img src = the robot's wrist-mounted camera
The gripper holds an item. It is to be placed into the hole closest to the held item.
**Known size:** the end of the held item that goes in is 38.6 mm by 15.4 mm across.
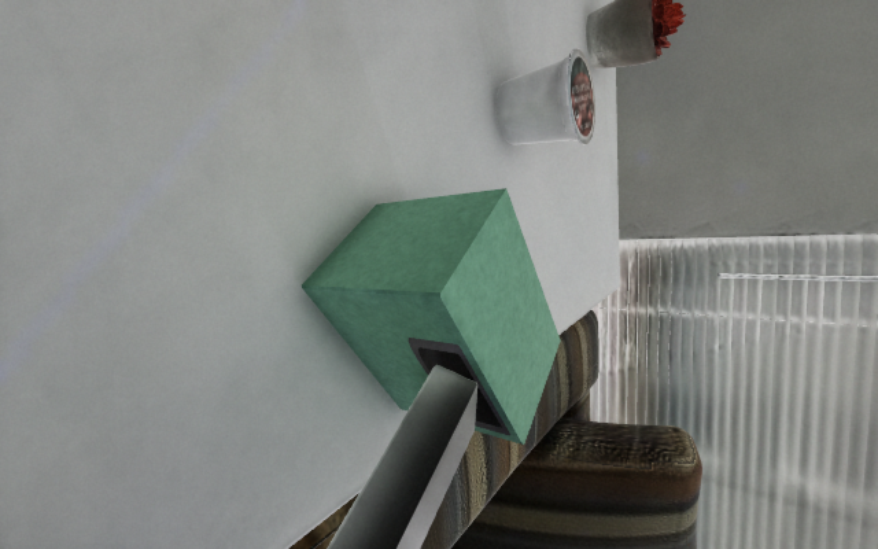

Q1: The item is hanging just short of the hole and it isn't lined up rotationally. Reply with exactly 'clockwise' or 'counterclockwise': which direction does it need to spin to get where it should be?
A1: counterclockwise
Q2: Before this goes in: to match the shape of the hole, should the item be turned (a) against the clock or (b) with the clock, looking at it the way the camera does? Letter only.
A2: a
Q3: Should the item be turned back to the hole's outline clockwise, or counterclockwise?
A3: counterclockwise
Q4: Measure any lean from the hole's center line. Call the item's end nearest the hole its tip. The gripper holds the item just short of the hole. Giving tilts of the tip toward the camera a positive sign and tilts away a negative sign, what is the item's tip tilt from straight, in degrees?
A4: +2°
